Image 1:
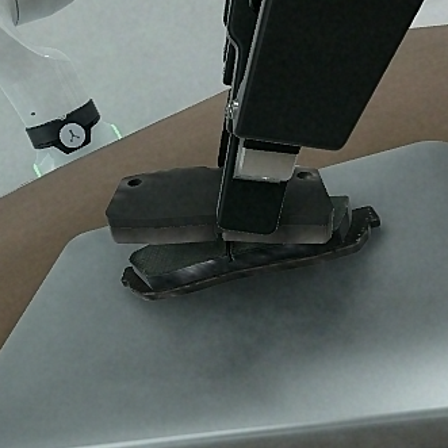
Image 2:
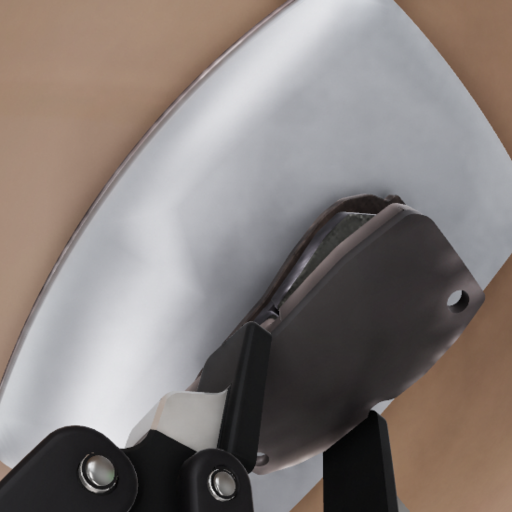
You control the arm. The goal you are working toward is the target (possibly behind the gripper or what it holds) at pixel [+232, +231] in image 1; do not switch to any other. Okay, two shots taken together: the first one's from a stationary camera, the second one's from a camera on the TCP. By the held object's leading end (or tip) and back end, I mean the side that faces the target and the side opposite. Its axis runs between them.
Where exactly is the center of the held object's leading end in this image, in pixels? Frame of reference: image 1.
[216, 224]
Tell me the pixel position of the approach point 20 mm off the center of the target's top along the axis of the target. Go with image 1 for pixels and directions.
[218, 194]
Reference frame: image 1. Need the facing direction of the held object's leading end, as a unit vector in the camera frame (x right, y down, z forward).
[0.13, 0.88, 0.45]
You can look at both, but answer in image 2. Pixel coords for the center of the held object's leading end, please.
[305, 331]
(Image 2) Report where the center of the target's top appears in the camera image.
[306, 343]
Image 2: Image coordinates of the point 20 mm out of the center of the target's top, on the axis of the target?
[329, 371]
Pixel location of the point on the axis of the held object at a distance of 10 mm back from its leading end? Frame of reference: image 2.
[309, 350]
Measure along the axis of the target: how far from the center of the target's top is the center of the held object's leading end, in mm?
12 mm
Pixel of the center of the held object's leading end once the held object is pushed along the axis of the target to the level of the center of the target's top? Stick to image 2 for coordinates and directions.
[293, 318]
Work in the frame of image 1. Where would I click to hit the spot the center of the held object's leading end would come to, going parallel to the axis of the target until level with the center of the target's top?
[224, 246]
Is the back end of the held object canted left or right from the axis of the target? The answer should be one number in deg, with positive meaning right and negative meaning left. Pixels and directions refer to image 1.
13
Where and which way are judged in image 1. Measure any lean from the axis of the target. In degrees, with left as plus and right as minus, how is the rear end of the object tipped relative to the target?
-13°
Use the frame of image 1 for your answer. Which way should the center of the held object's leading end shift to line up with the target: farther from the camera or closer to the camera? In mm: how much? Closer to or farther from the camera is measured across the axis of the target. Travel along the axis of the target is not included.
Farther, 8 mm
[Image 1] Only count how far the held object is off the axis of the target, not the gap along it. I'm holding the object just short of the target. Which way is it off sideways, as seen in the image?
Left.
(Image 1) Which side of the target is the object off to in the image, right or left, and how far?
Left, 5 mm
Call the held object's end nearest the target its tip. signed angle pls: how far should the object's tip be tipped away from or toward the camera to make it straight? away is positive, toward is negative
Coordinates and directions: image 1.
-6°
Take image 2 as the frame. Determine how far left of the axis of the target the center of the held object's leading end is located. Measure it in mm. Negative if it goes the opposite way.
4
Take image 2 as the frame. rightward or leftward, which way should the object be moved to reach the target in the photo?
rightward
